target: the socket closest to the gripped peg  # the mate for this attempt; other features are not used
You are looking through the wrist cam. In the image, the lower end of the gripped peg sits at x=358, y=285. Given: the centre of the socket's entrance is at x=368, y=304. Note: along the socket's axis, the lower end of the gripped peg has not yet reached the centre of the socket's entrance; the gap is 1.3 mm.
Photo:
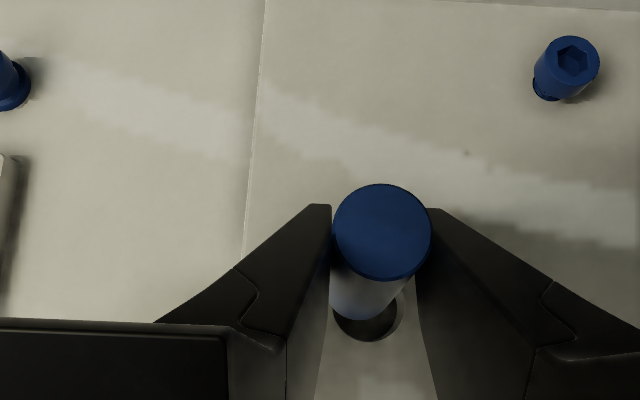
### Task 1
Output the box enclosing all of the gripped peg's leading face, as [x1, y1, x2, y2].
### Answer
[324, 252, 392, 320]

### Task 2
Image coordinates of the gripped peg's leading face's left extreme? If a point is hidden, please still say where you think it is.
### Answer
x=324, y=285

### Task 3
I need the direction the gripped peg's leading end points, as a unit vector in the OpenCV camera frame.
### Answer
[-0.02, 0.31, 0.95]

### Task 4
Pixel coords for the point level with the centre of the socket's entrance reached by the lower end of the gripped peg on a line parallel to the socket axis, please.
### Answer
x=358, y=286

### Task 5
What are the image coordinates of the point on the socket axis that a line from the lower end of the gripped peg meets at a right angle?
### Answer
x=368, y=304

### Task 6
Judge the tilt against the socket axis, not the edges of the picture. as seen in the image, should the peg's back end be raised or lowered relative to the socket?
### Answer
it should be lowered.

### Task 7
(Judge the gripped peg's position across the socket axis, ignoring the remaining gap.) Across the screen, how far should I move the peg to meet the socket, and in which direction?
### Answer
2.4 mm to the right

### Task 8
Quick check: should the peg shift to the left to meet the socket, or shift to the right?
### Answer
It should shift to the right.

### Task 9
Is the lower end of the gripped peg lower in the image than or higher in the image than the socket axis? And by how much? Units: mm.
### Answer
4.2 mm higher

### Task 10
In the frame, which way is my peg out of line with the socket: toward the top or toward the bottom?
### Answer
top
